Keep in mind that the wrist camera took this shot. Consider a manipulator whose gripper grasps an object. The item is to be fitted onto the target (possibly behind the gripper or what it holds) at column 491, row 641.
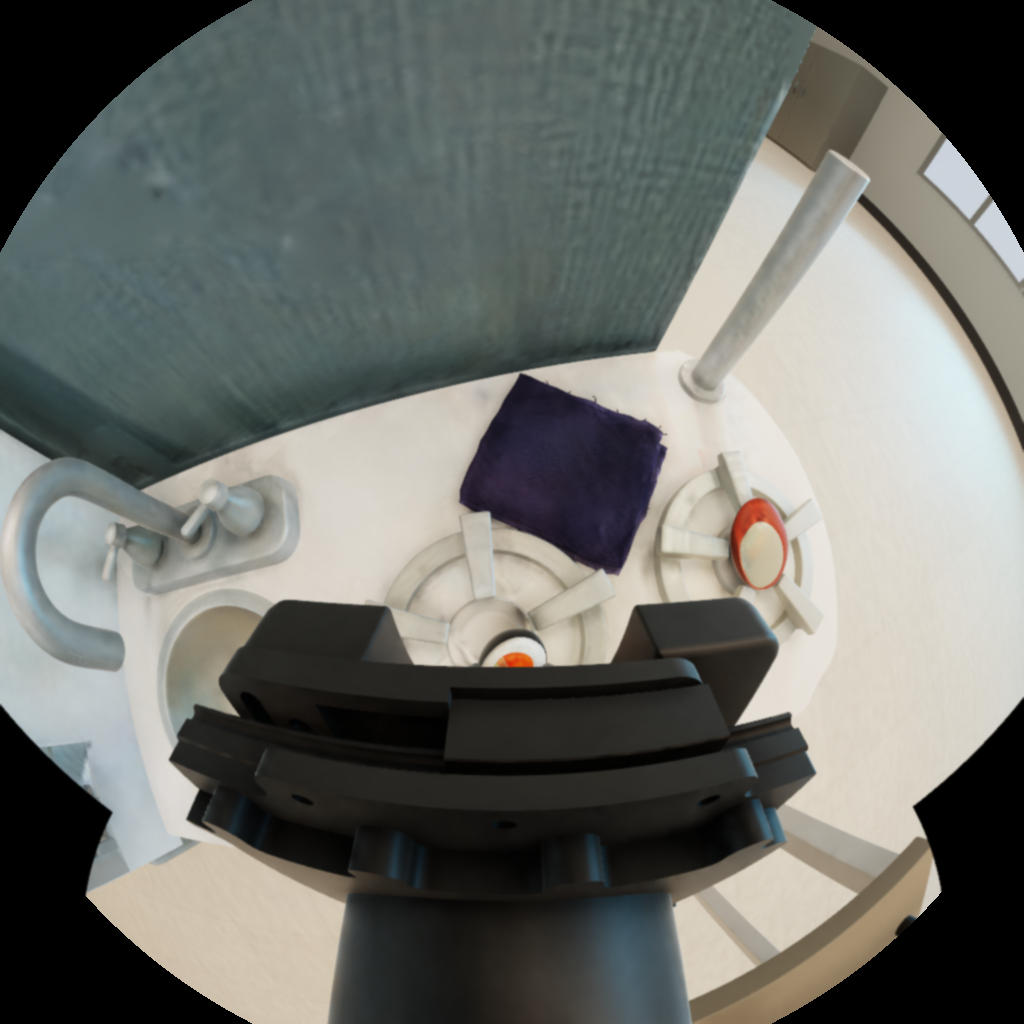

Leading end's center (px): x=510, y=662
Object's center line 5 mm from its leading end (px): x=511, y=664
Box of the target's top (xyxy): [458, 609, 524, 674]
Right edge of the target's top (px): x=524, y=641
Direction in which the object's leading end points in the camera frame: [-0.09, 0.16, 0.98]
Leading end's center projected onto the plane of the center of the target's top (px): x=508, y=657
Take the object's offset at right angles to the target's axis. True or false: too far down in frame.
True
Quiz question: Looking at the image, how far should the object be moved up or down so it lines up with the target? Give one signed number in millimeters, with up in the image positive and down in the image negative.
+9 mm
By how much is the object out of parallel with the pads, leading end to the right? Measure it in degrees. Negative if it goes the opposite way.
-5
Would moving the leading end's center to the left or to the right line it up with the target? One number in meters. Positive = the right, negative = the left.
-0.009
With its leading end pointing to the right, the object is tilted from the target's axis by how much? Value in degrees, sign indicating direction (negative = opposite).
-3
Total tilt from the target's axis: 9°
